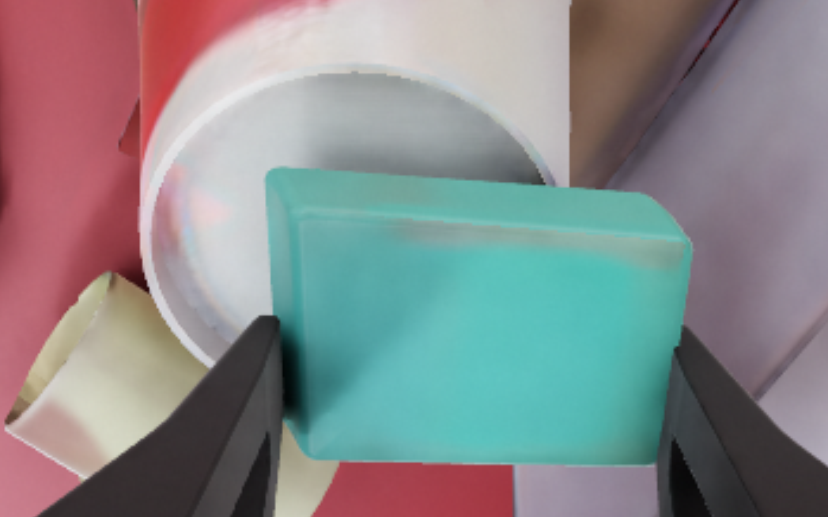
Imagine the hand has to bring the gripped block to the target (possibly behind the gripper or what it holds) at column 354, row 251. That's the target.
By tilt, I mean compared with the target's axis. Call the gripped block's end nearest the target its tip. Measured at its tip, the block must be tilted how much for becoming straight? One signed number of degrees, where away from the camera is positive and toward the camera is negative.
+2.6°
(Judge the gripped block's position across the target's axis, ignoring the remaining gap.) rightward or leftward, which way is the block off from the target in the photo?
rightward
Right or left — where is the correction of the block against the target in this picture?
Left
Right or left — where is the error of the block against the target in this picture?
Right
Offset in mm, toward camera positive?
-3.9 mm
